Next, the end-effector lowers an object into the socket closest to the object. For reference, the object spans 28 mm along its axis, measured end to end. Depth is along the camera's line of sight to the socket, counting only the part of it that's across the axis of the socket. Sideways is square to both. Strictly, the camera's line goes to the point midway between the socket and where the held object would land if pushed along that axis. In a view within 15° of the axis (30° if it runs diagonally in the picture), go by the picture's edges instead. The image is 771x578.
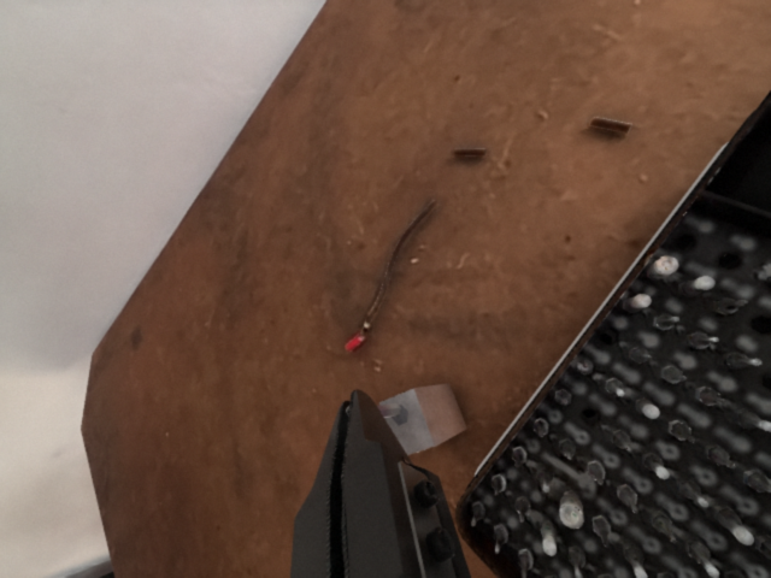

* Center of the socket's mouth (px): (399, 414)
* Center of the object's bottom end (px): (395, 409)
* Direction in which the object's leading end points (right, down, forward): [0.47, 0.23, 0.85]
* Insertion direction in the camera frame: [0.47, 0.19, 0.86]
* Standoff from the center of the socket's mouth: 2.5 mm
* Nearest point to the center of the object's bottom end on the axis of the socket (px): (396, 415)
